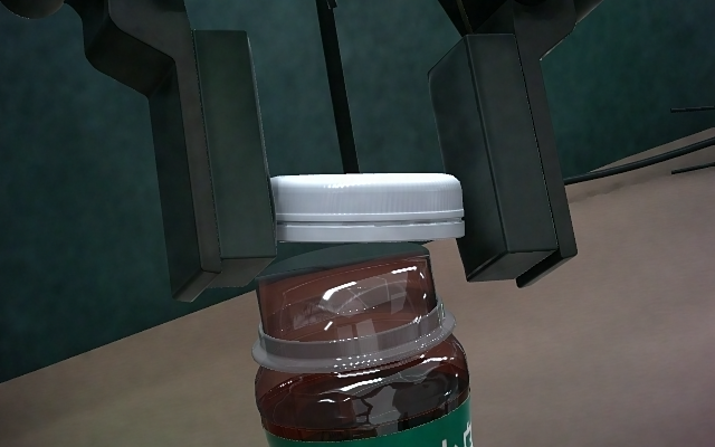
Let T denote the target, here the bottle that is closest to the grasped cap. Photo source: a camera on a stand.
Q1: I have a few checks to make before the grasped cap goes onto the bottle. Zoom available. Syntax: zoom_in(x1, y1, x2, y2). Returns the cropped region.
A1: zoom_in(200, 27, 620, 447)
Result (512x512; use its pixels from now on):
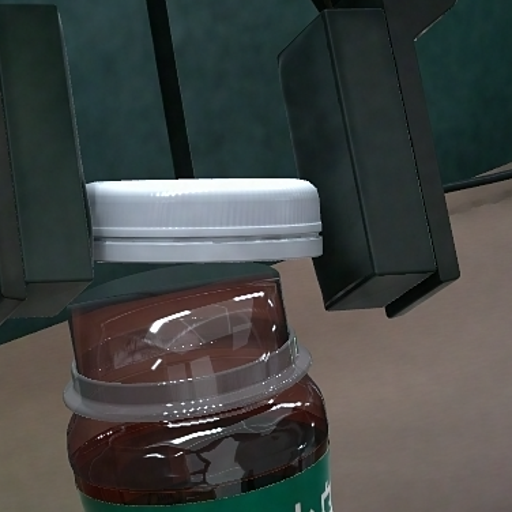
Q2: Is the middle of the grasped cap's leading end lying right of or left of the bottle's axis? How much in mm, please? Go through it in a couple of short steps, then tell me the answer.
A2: Leading end at (197, 256), bottle at (172, 291)
Gap along the axis ≈ 6.1 mm
Pushed straight on, it lands at (203, 293)
Its miss has a component of 29.4 px right
Scale that way ≈ 6.19 px/mm
Offset = 29.4 / 6.19 = 4.7 mm
So: 4.7 mm right
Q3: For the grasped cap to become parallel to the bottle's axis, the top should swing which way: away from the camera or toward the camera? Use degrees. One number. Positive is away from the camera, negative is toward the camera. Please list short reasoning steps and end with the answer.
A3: If it were straight, the grasped cap would be seen about 76° from end-on
It's seen about 87° from end-on
Its top leans 87 - 76 = 11° away from the camera, so its leading end points toward the camera
So: -11
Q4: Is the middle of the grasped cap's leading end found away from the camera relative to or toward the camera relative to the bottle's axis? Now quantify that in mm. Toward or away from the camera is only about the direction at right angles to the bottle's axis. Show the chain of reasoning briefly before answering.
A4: Leading end at (197, 256), bottle at (172, 291)
Gap along the axis ≈ 6.1 mm
Pushed straight on, it lands at (203, 293)
Its miss has a component of 6.9 px toward the camera
Scale that way ≈ 1.57 px/mm
Offset = 6.9 / 1.57 = 4.4 mm
So: 4.4 mm toward
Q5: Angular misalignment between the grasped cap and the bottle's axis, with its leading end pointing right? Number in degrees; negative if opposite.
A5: -8
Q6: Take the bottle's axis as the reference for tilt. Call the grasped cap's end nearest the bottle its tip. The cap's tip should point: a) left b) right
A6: b
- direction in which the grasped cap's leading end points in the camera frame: [0.02, 1.00, 0.04]
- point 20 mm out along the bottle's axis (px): (153, 172)
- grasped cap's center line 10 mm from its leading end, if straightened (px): (187, 196)
